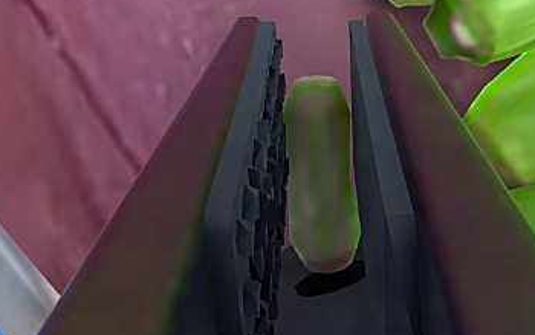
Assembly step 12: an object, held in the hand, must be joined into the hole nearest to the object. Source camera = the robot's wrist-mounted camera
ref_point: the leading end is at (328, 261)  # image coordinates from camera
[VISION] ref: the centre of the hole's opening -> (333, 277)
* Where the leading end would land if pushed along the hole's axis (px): (334, 276)
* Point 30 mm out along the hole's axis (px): (267, 111)
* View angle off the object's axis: 52°
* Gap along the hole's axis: 2.9 mm
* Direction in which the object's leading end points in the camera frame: [0.13, 0.94, 0.31]
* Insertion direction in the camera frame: [0.36, 0.92, 0.14]

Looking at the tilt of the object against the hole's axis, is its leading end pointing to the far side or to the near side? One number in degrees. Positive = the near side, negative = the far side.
-11

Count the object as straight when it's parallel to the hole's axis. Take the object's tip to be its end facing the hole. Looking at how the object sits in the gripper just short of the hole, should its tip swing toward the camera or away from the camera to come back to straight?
Its tip should swing 11° toward the camera.
